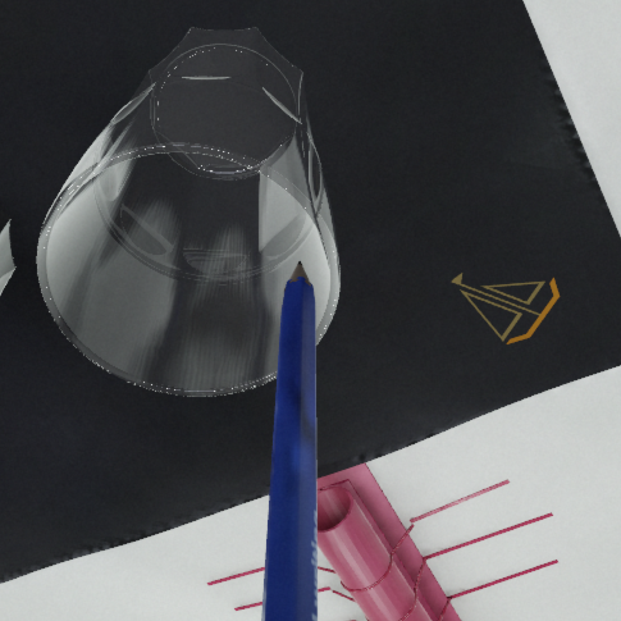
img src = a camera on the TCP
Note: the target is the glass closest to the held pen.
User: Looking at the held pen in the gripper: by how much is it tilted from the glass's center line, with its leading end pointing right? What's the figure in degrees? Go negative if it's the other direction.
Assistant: 1

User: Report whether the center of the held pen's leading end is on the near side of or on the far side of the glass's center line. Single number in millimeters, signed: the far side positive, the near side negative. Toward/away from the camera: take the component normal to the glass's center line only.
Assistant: -12

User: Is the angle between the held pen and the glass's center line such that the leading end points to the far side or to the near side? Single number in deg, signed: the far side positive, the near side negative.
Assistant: 7
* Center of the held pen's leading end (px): [299, 261]
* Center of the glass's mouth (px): [187, 281]
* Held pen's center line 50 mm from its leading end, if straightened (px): [296, 399]
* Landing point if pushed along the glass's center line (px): [299, 255]
